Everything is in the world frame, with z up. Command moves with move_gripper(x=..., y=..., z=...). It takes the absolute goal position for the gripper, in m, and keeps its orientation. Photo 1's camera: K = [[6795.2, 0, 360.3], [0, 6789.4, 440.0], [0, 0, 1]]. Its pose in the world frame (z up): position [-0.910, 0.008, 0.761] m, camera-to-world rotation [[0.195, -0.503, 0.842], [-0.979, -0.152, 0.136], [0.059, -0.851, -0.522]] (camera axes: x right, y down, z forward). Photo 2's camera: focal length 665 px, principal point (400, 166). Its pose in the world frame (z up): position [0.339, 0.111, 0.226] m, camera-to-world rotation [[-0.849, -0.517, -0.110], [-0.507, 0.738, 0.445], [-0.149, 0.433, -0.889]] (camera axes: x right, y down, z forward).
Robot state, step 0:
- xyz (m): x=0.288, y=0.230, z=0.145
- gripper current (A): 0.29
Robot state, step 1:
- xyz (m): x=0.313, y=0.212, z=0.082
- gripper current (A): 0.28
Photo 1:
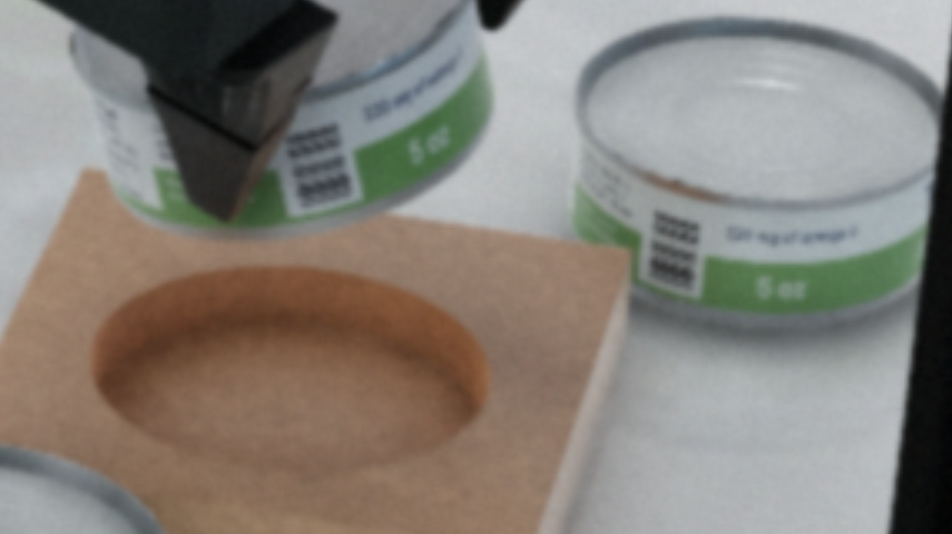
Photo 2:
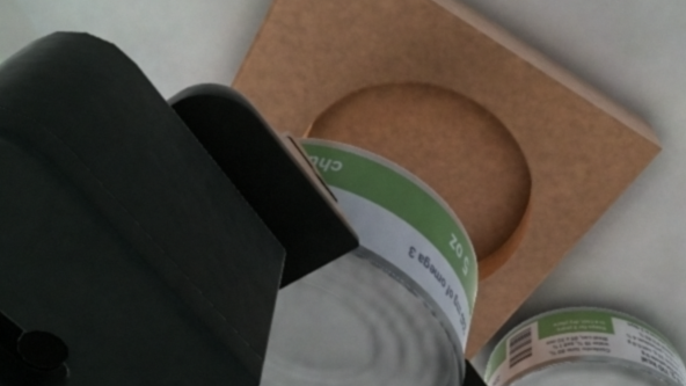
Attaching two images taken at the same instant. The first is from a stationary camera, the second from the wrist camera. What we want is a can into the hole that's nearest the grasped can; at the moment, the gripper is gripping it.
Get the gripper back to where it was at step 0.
move_gripper(x=0.288, y=0.230, z=0.145)
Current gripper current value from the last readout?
0.28 A
